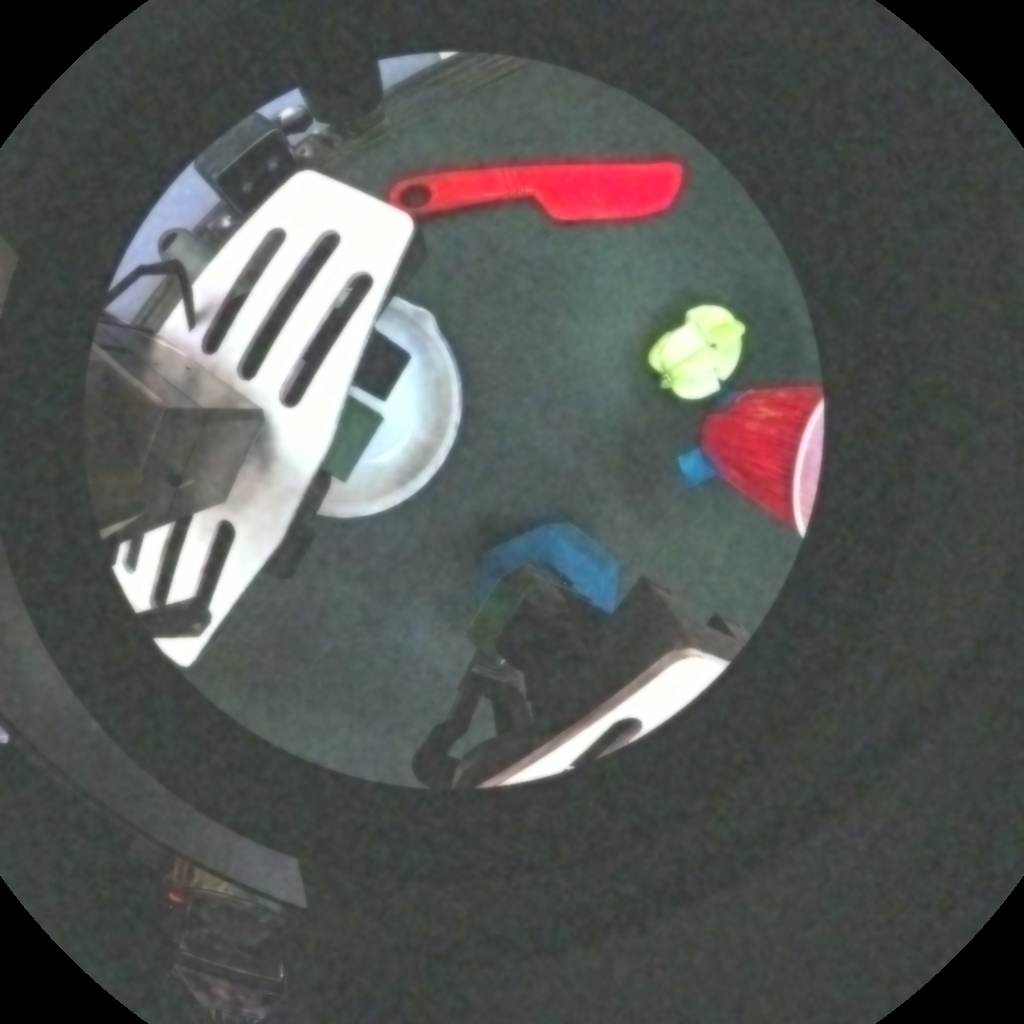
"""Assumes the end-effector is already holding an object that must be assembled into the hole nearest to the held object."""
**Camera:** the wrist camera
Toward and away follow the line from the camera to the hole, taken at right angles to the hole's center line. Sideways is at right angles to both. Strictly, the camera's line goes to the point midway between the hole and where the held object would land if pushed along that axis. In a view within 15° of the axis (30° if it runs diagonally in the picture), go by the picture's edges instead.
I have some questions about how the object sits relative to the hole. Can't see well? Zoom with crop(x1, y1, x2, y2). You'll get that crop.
crop(470, 510, 620, 660)
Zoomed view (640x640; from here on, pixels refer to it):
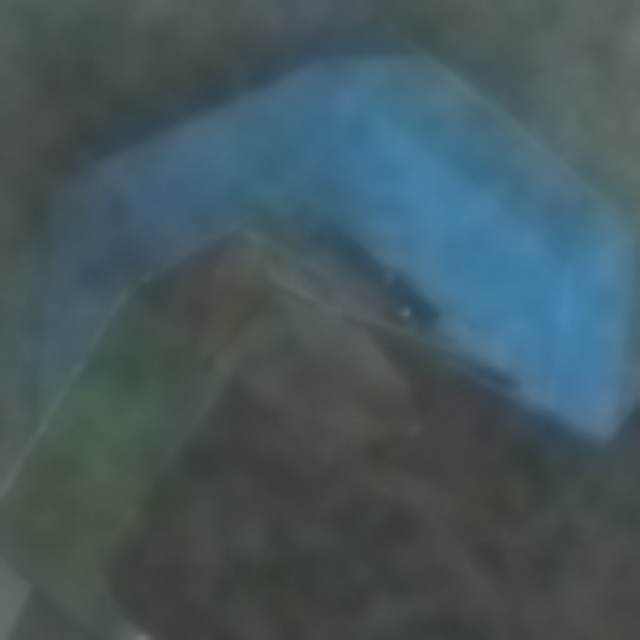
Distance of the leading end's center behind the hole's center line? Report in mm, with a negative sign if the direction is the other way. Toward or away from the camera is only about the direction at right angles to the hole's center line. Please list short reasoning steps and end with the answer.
Leading end at (262, 379), hole at (281, 378)
Gap along the axis ≈ 11.9 mm
Pushed straight in, it lands at (299, 363)
Its miss has a component of 22.4 px toward the viewer
Scale that way ≈ 7.34 px/mm
Offset = 22.4 / 7.34 = 3.1 mm
Final answer: -3.1
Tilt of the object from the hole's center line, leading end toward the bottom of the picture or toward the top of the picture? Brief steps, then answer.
Leading end at (262, 379)
30 mm back along its center line: (151, 459)
If it were straight, that would be at (149, 425)
The difference has a component of 32.0 px toward the bottom of the picture
At about 9.56 px/mm, that's 32.0 / 9.56 = 3.3 mm
Its back end leans asin(3.3 / 30) = 6° that way, so its leading end points toward the top of the picture
Final answer: up
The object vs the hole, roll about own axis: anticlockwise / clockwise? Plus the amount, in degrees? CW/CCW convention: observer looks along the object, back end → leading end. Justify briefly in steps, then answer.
Across its leading end, its midline runs from (189, 324) to (337, 434)
Matched to the hole, that would run from (191, 321) to (334, 437)
So it's rolled about 3° anticlockwise
Final answer: anticlockwise, 3 degrees
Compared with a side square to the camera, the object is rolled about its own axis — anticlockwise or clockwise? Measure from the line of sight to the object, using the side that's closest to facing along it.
anticlockwise
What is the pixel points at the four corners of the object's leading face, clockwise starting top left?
(264, 198), (419, 309), (259, 548), (118, 440)
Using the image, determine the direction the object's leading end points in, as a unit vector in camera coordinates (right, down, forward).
[0.42, -0.10, 0.90]
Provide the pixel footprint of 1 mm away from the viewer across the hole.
7.3
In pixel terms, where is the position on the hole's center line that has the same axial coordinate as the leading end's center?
(243, 394)
